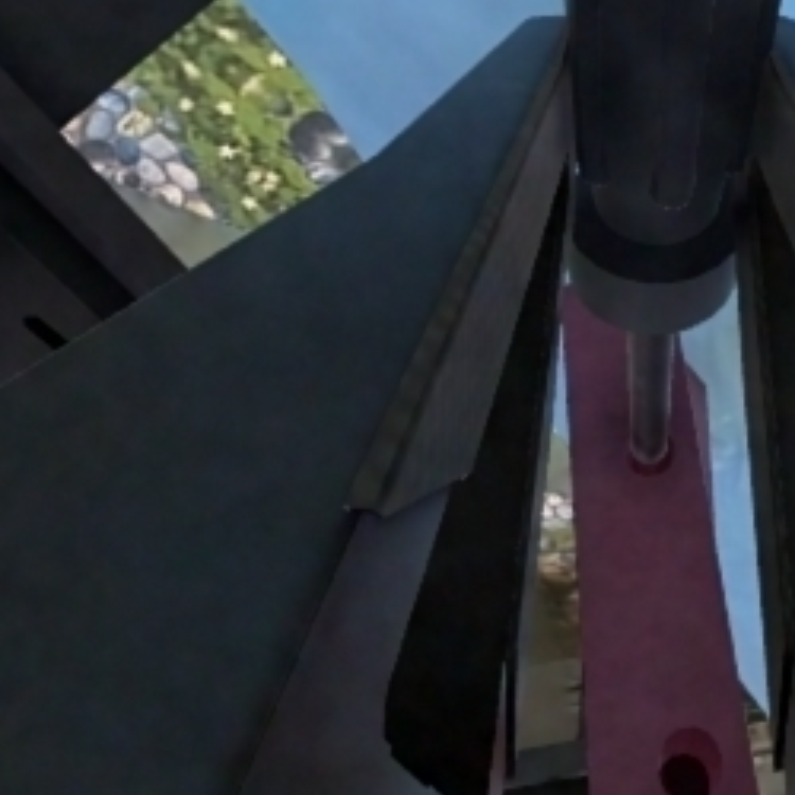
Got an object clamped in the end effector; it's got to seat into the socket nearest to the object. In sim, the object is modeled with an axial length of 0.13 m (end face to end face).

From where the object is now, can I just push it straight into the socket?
Yes. It's lined up and straight, so guide it straight in.
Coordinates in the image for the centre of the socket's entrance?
[649, 451]
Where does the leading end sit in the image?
[648, 448]
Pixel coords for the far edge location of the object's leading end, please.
[649, 430]
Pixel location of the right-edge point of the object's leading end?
[667, 449]
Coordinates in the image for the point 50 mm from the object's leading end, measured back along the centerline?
[659, 279]
